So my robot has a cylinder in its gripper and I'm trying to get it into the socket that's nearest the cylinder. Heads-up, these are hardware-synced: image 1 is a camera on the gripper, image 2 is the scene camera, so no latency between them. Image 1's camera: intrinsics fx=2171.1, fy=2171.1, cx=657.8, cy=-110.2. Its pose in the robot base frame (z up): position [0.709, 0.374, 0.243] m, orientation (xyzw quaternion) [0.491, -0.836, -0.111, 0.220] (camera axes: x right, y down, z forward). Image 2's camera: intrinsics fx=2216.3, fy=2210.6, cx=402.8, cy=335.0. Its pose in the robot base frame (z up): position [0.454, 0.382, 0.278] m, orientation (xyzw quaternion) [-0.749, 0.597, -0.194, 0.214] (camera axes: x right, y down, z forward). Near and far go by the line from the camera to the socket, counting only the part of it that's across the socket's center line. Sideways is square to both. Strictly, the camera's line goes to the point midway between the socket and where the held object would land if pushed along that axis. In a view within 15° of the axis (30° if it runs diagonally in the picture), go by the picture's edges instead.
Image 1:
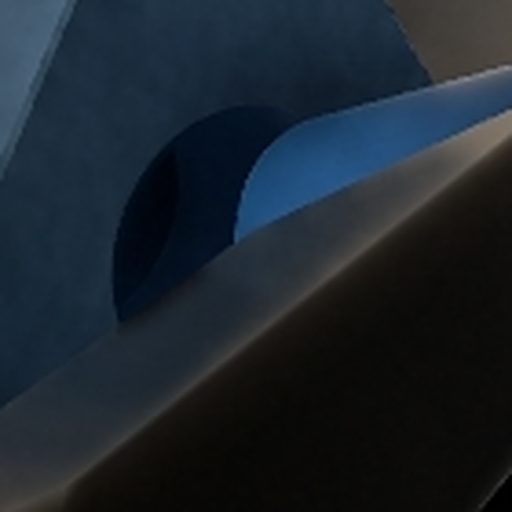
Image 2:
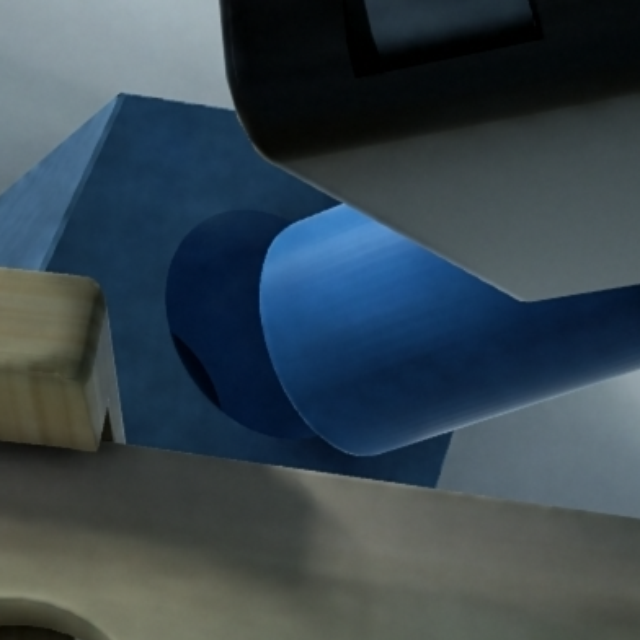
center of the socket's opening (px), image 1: (242, 252)
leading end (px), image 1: (339, 263)
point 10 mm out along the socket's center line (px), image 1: (302, 270)
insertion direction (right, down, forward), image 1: [-0.71, -0.05, 0.70]
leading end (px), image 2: (330, 340)
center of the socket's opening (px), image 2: (271, 322)
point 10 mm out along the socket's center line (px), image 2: (318, 293)
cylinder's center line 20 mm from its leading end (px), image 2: (473, 289)
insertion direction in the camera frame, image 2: [-0.59, 0.34, 0.73]
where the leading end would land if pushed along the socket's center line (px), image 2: (291, 364)
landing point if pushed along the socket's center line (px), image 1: (288, 249)
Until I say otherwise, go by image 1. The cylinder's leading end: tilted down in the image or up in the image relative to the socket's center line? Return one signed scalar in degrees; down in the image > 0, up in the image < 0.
19.0
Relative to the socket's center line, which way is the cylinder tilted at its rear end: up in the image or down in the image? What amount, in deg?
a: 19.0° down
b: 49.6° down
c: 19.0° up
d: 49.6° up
c
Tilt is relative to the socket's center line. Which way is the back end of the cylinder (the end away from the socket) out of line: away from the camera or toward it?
Away from the camera
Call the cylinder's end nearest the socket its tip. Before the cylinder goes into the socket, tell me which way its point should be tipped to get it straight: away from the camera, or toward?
Away
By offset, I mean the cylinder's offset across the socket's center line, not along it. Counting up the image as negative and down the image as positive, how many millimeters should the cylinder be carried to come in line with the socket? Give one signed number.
+2 mm
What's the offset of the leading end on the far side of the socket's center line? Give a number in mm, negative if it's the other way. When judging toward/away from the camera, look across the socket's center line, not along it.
5
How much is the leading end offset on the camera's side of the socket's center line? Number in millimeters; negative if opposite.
-5
